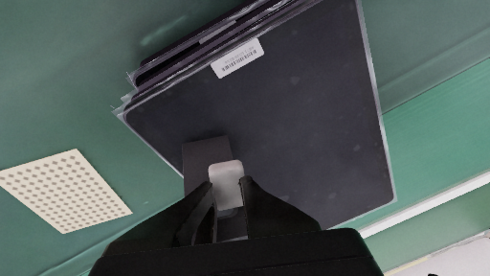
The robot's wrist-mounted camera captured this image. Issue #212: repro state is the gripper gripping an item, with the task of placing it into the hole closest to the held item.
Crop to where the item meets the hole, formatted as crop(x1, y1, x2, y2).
crop(150, 126, 300, 276)
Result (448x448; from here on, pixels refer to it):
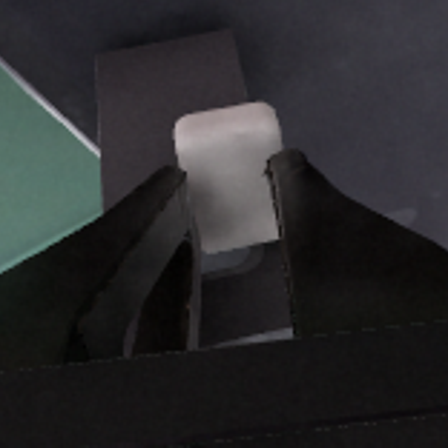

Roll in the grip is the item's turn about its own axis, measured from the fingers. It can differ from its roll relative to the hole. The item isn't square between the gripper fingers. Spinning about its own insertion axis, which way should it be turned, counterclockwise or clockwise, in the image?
clockwise

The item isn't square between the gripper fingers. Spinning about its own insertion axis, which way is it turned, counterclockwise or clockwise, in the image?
counterclockwise

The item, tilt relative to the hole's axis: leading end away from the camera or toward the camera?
Toward

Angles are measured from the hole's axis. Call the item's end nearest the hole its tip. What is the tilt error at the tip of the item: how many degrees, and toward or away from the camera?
18° toward the camera

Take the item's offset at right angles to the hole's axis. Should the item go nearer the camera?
No

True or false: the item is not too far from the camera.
True

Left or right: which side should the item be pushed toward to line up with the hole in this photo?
left

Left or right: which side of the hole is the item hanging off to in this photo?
right

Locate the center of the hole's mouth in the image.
(190, 242)

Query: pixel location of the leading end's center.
(244, 235)

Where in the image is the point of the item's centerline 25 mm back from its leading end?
(225, 120)

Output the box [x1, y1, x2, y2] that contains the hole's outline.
[131, 205, 249, 283]

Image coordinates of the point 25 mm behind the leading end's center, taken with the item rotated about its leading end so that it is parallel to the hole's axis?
(226, 151)
